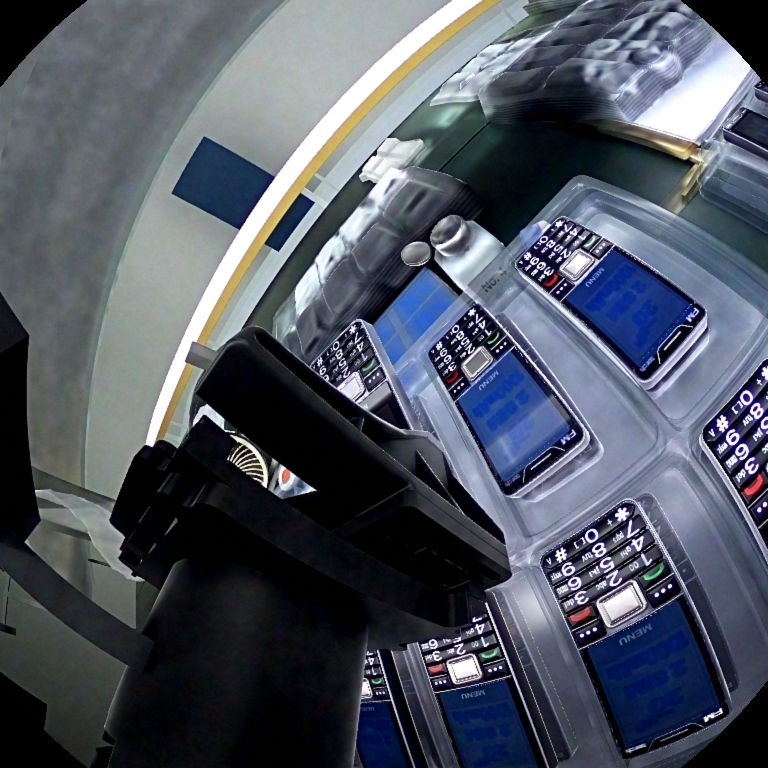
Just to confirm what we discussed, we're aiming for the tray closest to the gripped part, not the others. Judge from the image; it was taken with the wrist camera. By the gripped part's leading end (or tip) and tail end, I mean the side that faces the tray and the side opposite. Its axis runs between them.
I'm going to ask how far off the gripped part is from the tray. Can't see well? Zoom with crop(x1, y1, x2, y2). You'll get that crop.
crop(200, 250, 640, 690)
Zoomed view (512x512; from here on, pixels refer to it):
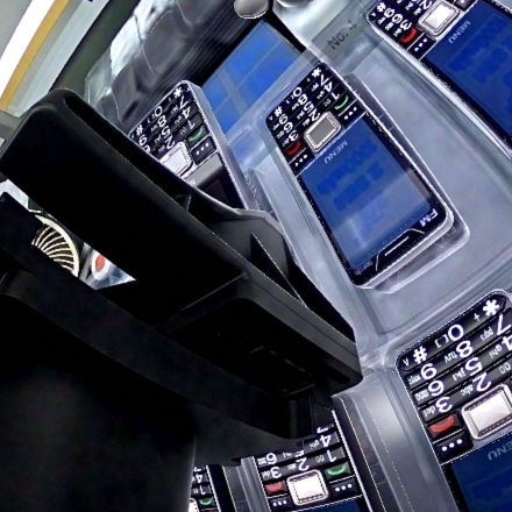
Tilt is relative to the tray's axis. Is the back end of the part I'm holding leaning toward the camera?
Yes.
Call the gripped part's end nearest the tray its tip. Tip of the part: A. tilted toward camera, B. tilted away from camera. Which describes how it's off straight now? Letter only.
B
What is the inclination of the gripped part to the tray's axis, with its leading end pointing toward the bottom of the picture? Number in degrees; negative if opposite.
-5
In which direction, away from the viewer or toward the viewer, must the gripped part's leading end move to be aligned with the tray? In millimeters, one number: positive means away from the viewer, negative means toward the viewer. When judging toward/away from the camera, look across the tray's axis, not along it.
-5.6
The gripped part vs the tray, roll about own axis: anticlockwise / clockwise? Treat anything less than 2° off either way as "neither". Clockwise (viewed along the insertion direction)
clockwise
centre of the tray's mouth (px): (244, 259)
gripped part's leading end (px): (206, 201)
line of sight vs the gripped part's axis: 40°
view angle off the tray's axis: 44°
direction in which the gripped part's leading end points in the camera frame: [0.62, 0.24, 0.75]
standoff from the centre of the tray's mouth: 31.3 mm
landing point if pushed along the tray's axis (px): (249, 217)
